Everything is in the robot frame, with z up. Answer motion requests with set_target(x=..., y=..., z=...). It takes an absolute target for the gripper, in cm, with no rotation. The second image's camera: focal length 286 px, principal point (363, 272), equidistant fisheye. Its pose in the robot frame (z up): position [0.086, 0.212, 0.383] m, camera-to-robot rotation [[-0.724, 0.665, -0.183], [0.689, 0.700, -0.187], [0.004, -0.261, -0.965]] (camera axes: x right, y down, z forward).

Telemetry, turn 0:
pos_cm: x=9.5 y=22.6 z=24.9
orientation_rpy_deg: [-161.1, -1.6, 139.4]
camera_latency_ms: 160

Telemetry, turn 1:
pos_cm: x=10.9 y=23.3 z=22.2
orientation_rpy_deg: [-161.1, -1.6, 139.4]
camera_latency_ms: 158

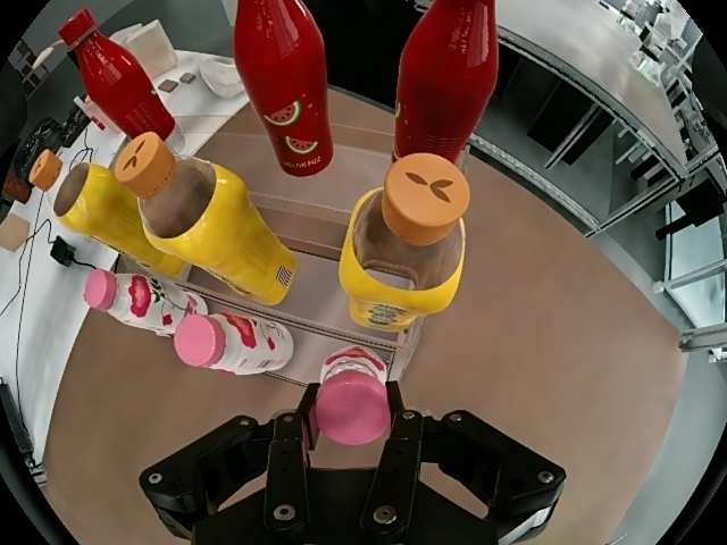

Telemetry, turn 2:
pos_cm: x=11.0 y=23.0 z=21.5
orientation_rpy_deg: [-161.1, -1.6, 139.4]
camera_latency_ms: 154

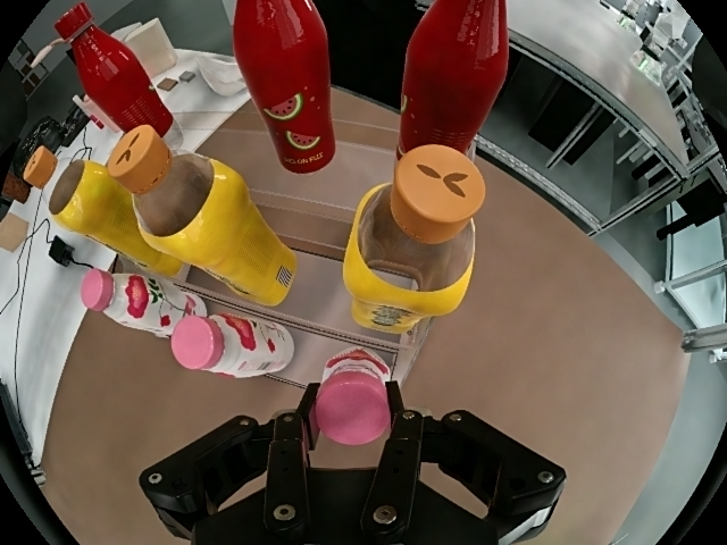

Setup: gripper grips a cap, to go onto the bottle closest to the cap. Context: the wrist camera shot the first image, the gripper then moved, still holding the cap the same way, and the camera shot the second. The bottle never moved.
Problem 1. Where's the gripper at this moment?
x=11.0 y=23.0 z=21.5

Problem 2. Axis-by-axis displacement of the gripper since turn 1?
x=0.1 y=-0.3 z=-0.7

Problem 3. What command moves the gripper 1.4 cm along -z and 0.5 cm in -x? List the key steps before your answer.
Now at x=11.0 y=23.0 z=21.5
Move by x=-0.5 y=0.0 z=-1.4
x: 11.0 - 0.5 = 10.5
y: 23.0 + 0.0 = 23.0
z: 21.5 - 1.4 = 20.1
Answer: set_target(x=10.5, y=23.0, z=20.1)
